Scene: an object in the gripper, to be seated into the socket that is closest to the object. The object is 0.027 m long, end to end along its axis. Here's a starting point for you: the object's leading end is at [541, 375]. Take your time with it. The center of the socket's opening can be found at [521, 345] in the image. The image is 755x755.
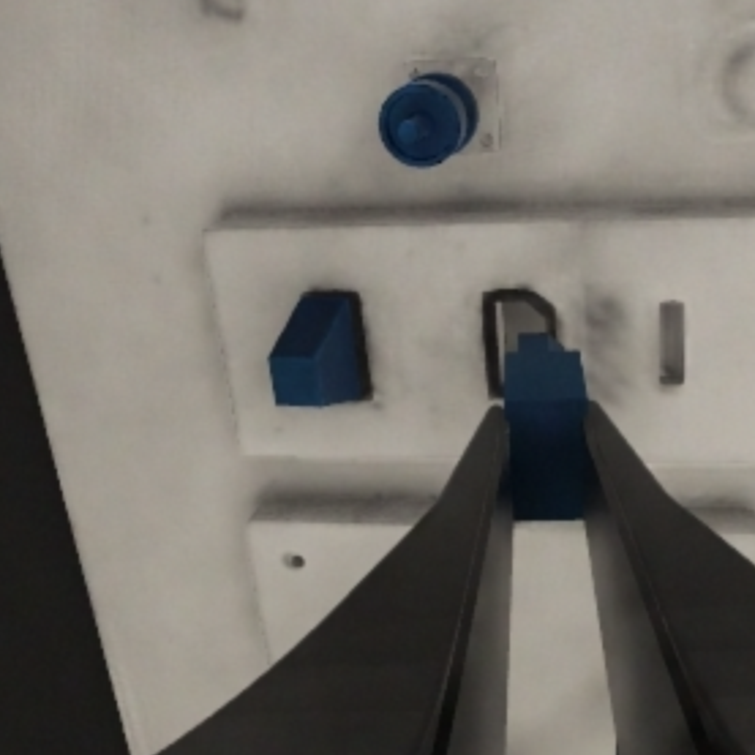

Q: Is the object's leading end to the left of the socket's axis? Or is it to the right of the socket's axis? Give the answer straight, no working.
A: Right

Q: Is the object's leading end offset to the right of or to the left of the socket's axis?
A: Right

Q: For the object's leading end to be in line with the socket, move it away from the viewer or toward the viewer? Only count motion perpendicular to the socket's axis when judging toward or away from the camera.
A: Away

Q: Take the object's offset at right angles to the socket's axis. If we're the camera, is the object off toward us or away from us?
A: toward us

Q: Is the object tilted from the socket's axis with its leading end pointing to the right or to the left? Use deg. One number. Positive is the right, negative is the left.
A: -7.6

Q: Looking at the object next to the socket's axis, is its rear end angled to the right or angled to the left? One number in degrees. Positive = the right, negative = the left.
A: 7.6
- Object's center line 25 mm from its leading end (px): [546, 455]
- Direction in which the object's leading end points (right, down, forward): [0.00, -0.37, 0.93]
